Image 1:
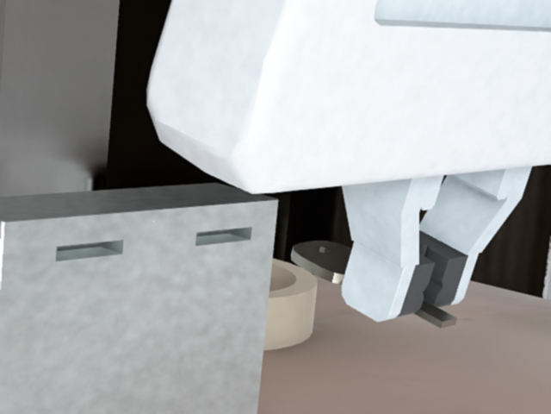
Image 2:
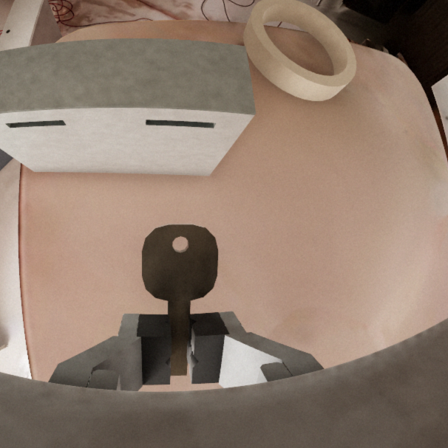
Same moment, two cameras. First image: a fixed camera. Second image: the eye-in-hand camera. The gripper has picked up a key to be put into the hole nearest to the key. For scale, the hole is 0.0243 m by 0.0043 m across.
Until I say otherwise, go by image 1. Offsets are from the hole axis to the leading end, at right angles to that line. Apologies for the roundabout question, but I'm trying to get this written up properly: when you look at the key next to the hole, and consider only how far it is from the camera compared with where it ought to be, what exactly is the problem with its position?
It's too close to the camera
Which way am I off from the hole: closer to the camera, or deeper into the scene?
Closer to the camera.
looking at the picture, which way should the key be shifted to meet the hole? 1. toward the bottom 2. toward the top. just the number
1
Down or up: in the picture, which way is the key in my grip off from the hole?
up
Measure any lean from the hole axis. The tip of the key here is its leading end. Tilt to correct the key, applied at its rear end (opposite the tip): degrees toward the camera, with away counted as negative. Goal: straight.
5°
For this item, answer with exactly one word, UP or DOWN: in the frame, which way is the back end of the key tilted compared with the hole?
DOWN
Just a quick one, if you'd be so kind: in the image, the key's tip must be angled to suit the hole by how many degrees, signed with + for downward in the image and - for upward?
+10°
